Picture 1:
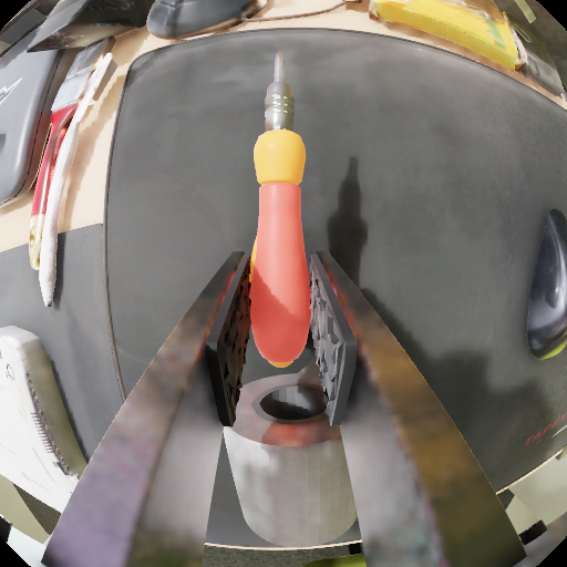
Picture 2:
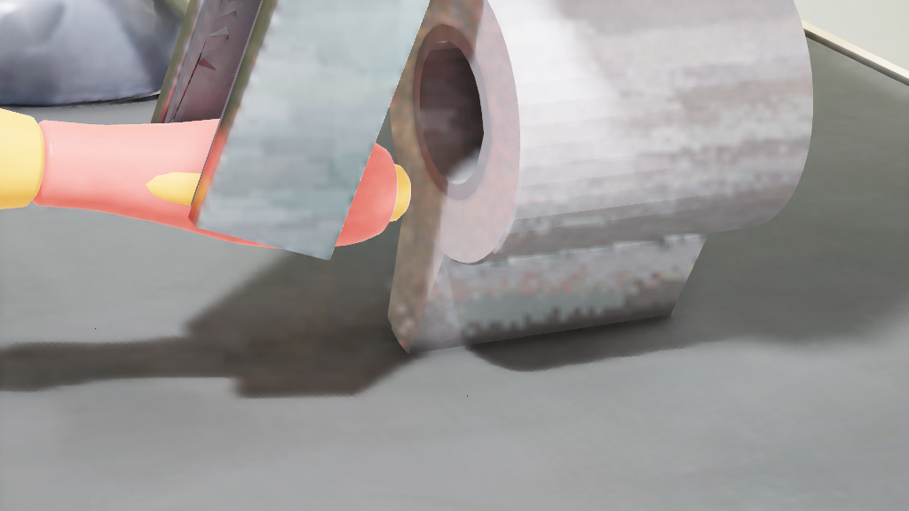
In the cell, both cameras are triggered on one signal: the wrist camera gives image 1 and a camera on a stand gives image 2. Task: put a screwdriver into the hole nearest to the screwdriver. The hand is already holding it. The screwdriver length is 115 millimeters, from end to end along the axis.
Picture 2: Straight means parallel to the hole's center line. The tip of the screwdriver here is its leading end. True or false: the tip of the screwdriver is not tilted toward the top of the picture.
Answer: True
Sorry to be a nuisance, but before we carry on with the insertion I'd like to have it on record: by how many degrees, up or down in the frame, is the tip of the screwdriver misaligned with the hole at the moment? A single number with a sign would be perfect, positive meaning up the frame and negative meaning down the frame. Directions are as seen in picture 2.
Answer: -11°
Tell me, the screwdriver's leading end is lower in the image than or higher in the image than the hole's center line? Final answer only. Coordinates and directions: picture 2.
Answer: Lower
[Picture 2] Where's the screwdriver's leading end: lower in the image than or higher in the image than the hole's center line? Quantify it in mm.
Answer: 12.4 mm lower
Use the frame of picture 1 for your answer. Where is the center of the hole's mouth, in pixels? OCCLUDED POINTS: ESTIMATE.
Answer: (295, 401)
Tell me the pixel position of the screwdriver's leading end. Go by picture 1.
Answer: (280, 364)
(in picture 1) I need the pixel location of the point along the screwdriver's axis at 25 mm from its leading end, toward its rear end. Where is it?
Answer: (280, 300)
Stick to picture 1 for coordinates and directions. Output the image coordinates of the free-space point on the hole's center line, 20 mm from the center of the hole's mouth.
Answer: (291, 346)
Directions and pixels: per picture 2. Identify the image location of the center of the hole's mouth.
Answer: (450, 113)
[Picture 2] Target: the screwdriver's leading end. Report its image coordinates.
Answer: (406, 194)
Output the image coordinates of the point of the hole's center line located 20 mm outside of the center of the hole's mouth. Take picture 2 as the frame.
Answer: (340, 125)
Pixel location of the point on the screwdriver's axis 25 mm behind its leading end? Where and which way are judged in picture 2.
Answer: (264, 181)
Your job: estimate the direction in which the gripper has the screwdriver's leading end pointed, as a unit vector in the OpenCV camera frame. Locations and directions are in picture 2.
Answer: [0.90, 0.07, 0.42]
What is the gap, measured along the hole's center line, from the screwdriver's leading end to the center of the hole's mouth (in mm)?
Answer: 9.6
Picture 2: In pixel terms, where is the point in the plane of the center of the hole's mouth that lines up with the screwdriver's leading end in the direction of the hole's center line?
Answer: (459, 187)
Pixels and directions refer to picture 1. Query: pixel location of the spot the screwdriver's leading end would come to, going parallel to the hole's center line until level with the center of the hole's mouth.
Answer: (282, 387)
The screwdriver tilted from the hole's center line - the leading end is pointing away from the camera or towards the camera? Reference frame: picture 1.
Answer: Away
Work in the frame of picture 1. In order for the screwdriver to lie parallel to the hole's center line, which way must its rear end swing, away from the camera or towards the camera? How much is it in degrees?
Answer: 10° away
